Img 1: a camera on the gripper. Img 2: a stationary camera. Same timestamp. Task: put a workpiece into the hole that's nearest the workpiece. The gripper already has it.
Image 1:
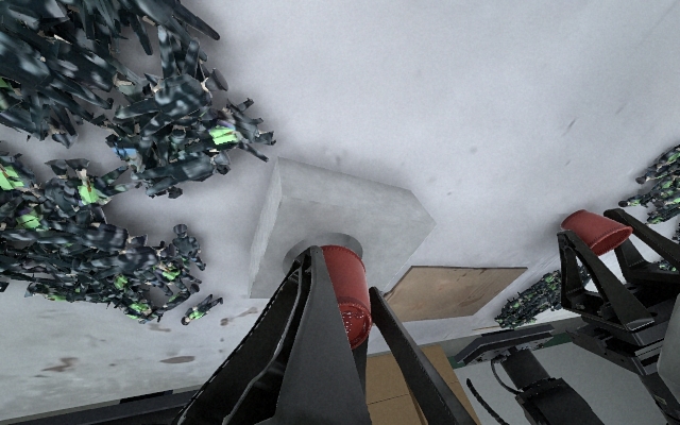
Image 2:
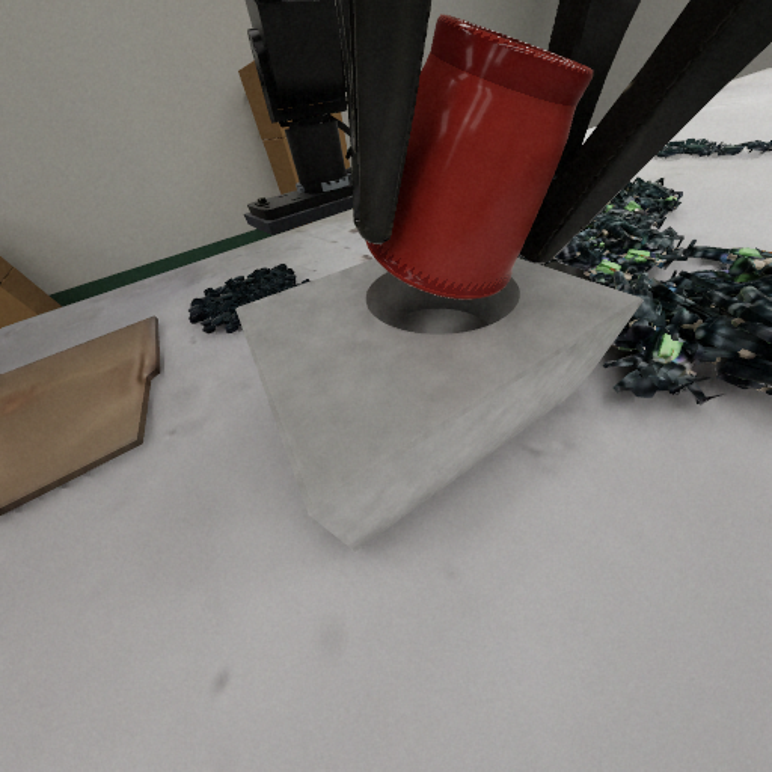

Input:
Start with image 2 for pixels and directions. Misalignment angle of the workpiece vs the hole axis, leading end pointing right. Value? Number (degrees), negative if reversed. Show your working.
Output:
Leading end at (438, 249)
30 mm back along its center line: (509, 61)
If it were straight, that would be at (447, 57)
The difference has a component of 63.3 px right
At about 6.61 px/mm, that's 63.3 / 6.61 = 9.6 mm
Its back end leans asin(9.6 / 30) = 19° that way, so its leading end points left
So: -19

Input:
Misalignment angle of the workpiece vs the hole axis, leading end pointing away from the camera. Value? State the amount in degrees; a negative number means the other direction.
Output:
8
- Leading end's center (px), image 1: (327, 279)
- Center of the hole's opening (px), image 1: (324, 261)
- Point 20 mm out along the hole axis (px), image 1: (332, 295)
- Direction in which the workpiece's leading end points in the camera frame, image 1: [-0.21, -0.34, 0.92]
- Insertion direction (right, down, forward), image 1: [-0.24, -0.64, 0.73]
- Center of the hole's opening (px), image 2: (438, 289)
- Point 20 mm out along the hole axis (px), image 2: (442, 205)
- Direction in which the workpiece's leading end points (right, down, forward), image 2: [-0.19, 0.51, 0.84]
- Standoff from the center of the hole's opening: 10.5 mm
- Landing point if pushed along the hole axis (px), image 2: (437, 288)
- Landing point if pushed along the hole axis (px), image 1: (323, 262)
